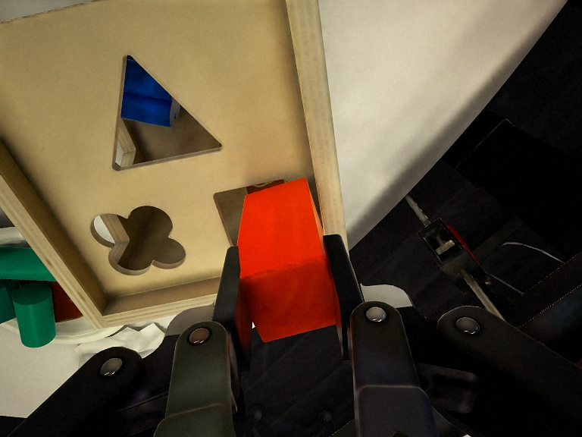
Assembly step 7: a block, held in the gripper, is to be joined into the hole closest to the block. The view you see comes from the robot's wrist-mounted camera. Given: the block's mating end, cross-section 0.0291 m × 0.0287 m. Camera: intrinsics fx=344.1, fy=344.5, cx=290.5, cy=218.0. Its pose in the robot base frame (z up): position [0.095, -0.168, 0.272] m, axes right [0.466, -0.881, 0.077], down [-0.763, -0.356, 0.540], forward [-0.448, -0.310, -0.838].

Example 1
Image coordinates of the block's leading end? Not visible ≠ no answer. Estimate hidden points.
(284, 212)
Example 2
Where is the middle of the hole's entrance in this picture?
(257, 217)
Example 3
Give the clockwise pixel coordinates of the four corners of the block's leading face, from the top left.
(244, 194), (305, 175), (322, 228), (266, 245)
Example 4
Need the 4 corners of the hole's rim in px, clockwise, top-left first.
(211, 193), (285, 178), (298, 238), (232, 251)
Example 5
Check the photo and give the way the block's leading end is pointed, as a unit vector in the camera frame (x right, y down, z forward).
[-0.05, -0.49, 0.87]
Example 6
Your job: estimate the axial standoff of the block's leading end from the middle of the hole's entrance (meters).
0.006 m
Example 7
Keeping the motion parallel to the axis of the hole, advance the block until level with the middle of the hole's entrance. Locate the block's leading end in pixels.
(283, 205)
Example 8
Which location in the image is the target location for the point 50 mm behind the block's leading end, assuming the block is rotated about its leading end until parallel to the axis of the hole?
(293, 288)
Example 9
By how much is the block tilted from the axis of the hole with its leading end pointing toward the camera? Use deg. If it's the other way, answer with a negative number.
-4
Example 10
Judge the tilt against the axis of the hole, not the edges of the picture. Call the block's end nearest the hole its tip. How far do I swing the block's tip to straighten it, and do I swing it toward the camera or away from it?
4°, toward the camera
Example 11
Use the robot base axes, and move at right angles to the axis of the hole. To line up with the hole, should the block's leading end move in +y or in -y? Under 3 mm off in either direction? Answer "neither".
+y
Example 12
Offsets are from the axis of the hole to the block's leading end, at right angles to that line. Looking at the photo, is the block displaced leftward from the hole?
No
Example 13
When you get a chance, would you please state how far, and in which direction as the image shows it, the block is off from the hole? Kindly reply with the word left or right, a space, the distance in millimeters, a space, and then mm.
right 13 mm
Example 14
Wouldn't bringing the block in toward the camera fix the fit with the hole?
No
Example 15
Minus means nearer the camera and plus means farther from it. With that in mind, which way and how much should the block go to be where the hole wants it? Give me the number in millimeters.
+6 mm
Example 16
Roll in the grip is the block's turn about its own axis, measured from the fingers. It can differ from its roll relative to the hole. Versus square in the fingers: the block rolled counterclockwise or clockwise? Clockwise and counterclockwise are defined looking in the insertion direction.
counterclockwise
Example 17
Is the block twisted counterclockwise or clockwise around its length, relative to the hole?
counterclockwise
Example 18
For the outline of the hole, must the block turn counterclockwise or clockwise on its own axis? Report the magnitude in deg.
clockwise, 7°
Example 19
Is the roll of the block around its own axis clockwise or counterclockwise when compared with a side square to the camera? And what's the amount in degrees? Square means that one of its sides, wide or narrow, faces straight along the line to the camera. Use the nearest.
counterclockwise, 14°
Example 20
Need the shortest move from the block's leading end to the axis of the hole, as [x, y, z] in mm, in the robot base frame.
[-11.4, 8.5, 0.0]
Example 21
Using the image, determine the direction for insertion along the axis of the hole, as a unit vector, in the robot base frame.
[0.00, 0.00, -1.00]
